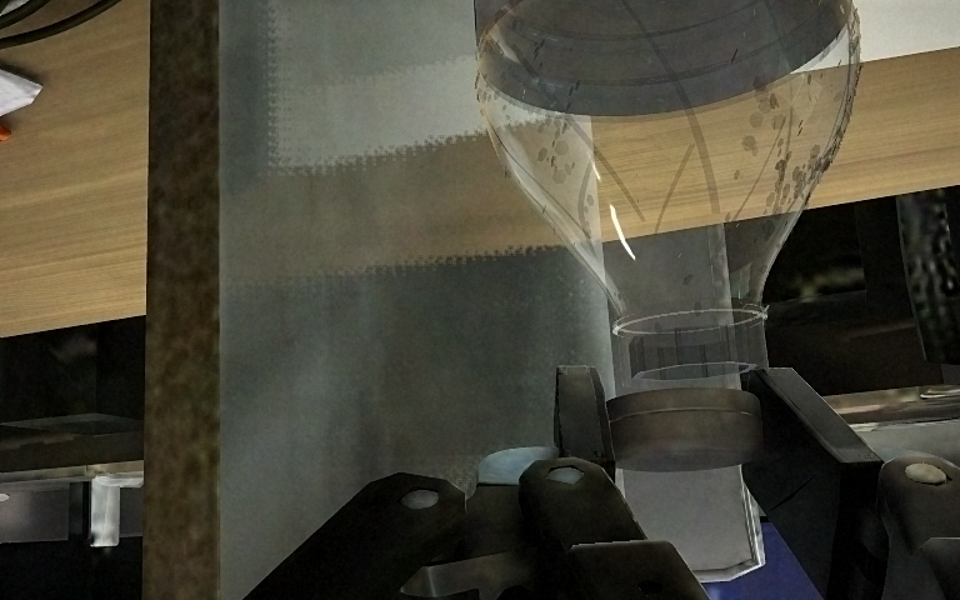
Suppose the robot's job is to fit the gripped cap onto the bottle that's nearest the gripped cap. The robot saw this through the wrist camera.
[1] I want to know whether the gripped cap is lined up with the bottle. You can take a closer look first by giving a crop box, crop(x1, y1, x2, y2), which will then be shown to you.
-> crop(540, 260, 820, 540)
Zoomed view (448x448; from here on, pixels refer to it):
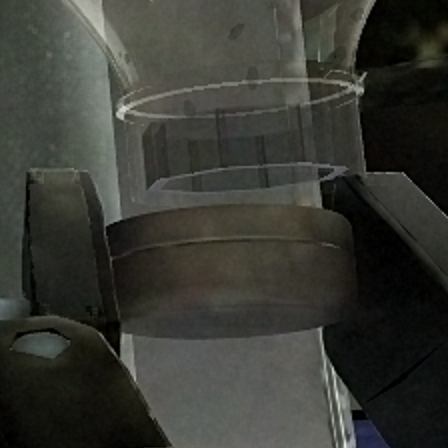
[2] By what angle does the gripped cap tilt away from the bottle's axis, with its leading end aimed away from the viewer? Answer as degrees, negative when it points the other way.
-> 6
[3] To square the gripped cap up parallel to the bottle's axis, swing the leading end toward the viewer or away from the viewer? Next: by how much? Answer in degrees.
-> 6° toward
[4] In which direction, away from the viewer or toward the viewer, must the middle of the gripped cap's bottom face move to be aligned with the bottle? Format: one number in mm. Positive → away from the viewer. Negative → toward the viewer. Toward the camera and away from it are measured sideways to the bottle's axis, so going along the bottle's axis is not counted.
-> -0.3
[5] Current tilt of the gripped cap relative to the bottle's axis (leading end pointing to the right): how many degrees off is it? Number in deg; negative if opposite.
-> 1
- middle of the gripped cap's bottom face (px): (220, 231)
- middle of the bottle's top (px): (246, 179)
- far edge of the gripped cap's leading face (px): (223, 254)
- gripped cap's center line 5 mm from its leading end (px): (224, 278)
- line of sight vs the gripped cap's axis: 79°
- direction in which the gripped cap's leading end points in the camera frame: [-0.02, -0.95, 0.31]
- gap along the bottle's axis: 5.1 mm
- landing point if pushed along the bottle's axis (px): (215, 182)
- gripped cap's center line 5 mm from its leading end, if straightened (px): (225, 279)
